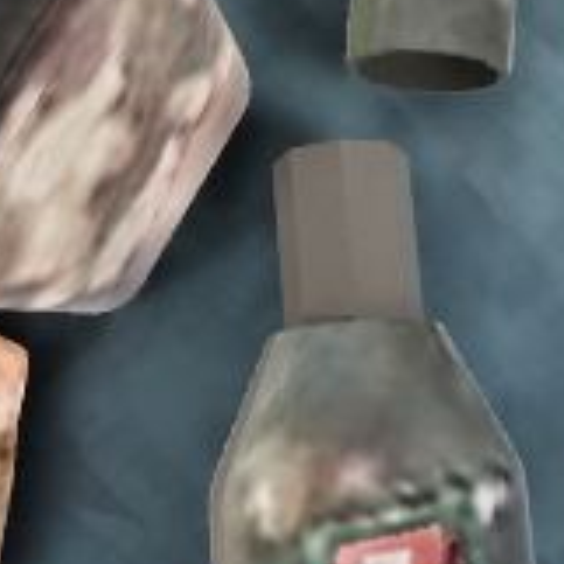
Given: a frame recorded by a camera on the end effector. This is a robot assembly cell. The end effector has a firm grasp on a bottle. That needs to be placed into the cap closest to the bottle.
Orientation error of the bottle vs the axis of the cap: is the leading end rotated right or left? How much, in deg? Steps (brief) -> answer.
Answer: Leading end at (340, 158)
50 mm back along its center line: (364, 462)
If it were straight, that would be at (318, 461)
The difference has a component of 46.9 px right
At about 6.23 px/mm, that's 46.9 / 6.23 = 7.5 mm
Its tail end leans asin(7.5 / 50) = 9° that way, so its leading end points left
=> 9° left

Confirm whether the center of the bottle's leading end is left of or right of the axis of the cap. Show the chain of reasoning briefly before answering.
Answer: Leading end at (340, 158), cap at (428, 73)
Gap along the axis ≈ 14.7 mm
Pushed straight in, it lands at (346, 71)
Its miss has a component of 81.6 px left
Scale that way ≈ 6.03 px/mm
Offset = 81.6 / 6.03 = 13.5 mm
=> Left

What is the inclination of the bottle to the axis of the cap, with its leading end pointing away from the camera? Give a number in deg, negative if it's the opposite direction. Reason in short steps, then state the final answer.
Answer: If it were straight, the bottle would be seen about 80° from end-on
It's seen about 74° from end-on
Its tail end leans 80 - 74 = 6° closer to the camera, so its leading end points farther from the camera
=> 6
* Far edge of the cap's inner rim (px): (424, 91)
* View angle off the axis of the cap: 75°
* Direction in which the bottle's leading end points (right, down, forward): [-0.09, -0.98, 0.16]
